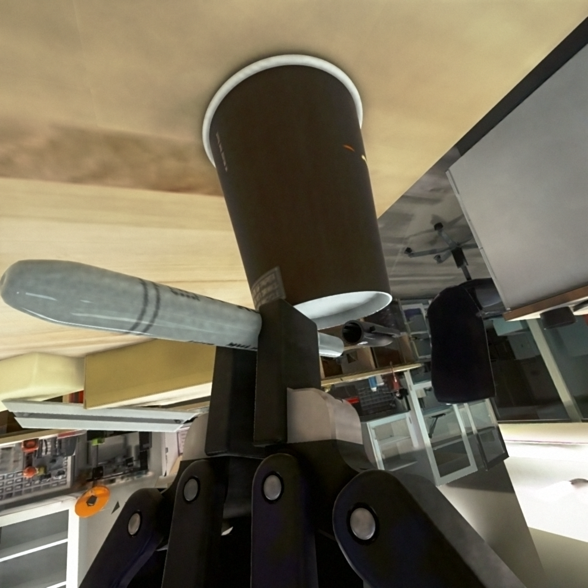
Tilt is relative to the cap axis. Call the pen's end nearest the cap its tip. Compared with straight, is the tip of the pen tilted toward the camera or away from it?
The tip is tilted 5.9° away from the camera.

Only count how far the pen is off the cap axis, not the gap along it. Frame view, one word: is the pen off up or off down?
down

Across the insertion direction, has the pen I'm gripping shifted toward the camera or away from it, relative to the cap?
It has shifted toward the camera.

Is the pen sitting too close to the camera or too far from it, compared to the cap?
Too close

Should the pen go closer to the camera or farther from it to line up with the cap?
Farther

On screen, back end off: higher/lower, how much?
Higher, 3.8°

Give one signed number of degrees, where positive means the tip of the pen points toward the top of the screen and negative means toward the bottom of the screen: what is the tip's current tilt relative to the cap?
-3.8
